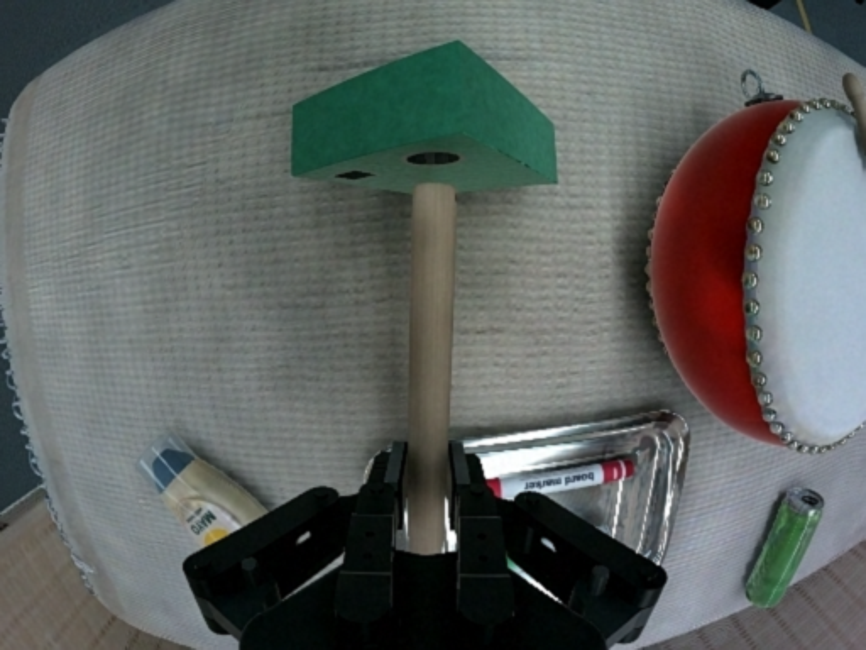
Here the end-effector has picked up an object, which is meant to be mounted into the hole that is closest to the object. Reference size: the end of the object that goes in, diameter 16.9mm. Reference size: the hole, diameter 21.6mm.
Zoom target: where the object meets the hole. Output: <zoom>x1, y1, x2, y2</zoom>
<zoom>300, 120, 540, 360</zoom>
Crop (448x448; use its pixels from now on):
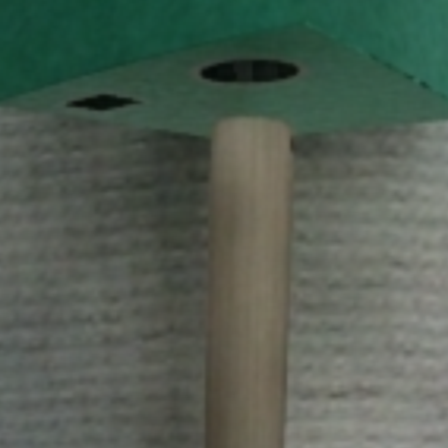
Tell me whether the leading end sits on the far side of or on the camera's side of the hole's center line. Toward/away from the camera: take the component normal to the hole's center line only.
Camera's side
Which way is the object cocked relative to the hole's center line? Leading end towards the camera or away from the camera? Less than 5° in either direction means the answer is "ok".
ok
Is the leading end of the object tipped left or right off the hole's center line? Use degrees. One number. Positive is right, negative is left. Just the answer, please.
3
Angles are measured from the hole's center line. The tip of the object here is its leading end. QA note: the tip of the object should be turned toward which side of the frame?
Left
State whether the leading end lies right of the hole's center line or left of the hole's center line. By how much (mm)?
0.4 mm right
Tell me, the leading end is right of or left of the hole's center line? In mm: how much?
0.4 mm right
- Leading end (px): (253, 121)
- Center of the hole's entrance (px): (249, 72)
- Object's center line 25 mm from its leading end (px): (250, 242)
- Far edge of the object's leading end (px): (253, 127)
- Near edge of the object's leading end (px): (252, 114)
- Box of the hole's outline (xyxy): [199, 59, 298, 83]
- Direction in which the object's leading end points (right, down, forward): [0.03, -0.98, -0.17]
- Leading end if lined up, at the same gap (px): (251, 129)
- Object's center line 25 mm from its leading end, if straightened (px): (256, 242)
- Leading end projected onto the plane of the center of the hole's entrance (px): (251, 61)
